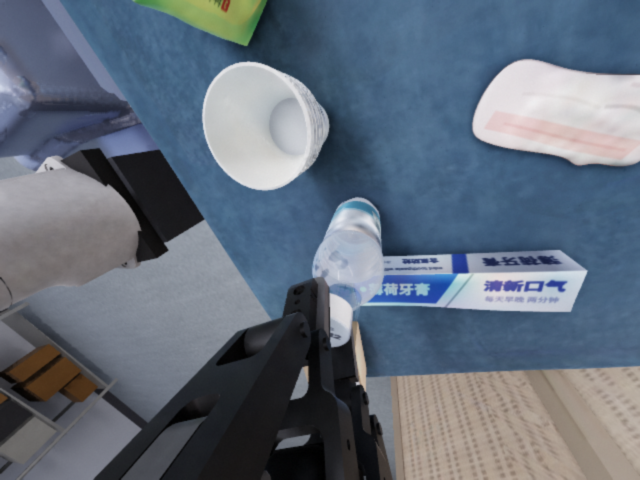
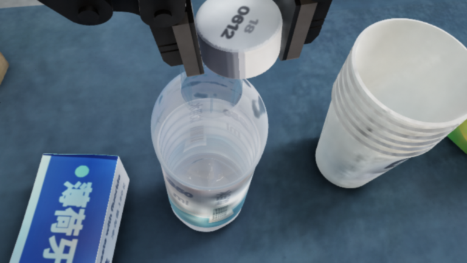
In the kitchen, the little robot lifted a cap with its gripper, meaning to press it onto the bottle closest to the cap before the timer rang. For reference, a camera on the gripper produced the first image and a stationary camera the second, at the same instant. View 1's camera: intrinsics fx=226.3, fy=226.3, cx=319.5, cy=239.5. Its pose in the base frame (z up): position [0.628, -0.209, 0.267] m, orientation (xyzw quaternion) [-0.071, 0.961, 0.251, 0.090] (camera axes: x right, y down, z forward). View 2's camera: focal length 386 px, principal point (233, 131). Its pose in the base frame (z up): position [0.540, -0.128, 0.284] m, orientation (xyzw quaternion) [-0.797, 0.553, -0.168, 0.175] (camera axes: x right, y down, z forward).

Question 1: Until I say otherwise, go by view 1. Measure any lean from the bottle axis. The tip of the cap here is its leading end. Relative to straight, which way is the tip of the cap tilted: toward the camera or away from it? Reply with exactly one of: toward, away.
toward
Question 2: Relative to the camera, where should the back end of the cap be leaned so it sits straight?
Toward the camera
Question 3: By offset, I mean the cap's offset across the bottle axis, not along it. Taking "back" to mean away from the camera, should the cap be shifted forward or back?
back
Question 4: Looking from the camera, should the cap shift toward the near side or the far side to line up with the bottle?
Far side
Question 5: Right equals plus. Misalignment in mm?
-8 mm
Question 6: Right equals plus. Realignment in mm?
8 mm
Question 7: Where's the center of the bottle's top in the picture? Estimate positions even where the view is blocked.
(340, 311)
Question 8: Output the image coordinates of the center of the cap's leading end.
(327, 308)
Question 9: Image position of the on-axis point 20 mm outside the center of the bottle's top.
(335, 337)
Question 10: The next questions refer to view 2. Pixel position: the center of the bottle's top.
(212, 69)
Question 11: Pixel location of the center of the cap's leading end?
(239, 48)
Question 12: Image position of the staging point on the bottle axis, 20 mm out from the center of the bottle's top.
(214, 33)
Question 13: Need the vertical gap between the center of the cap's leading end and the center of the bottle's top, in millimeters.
7
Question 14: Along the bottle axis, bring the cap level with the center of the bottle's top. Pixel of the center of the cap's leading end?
(237, 61)
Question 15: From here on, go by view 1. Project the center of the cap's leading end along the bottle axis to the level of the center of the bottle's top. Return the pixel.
(329, 300)
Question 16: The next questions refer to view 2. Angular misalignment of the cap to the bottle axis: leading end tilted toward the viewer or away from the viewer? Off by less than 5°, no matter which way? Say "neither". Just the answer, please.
neither
